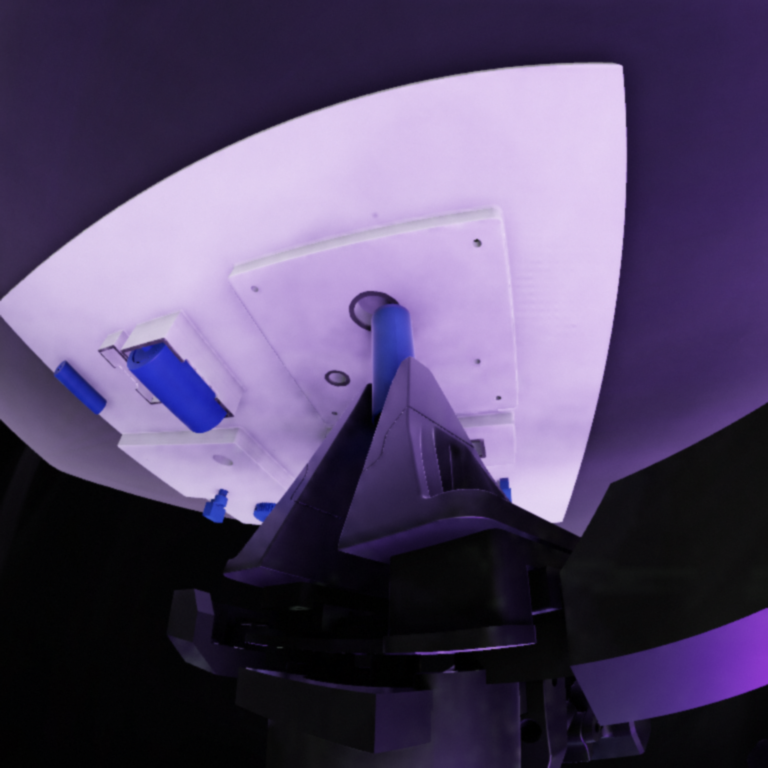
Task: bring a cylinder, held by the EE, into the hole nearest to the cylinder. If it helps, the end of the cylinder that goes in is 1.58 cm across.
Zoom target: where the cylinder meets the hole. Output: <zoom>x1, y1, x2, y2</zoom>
<zoom>330, 260, 450, 380</zoom>
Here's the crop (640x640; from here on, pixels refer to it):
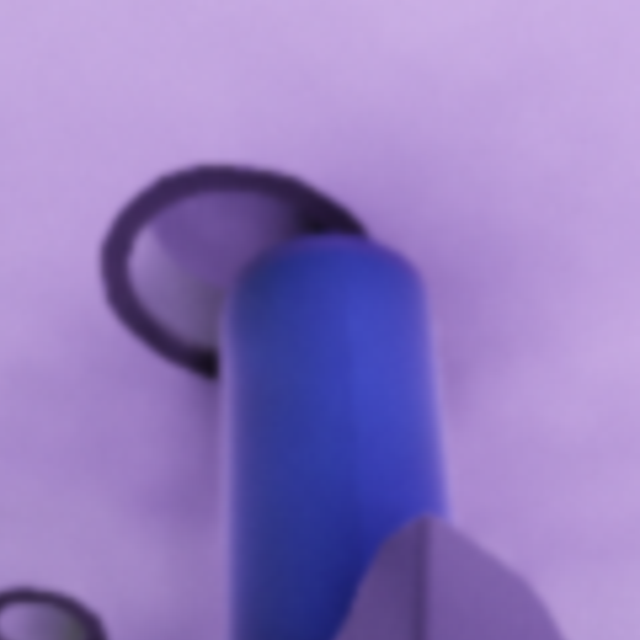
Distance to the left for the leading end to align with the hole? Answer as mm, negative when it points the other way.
7
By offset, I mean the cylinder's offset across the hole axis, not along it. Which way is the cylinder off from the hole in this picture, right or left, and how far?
Right, 7 mm
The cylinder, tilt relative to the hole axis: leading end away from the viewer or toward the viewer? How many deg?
1° away
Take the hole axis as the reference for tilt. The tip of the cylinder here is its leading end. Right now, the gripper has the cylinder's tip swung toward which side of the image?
Left
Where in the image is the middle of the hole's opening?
(240, 278)
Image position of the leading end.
(327, 310)
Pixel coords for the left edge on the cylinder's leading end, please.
(222, 303)
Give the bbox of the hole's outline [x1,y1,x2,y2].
[129, 190, 352, 360]
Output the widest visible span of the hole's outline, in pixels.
224
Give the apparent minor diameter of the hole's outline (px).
167
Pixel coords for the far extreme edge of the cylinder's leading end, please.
(313, 386)
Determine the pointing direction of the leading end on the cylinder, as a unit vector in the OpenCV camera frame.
[-0.03, -0.78, 0.63]
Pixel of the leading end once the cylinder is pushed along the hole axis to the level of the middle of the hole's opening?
(330, 282)
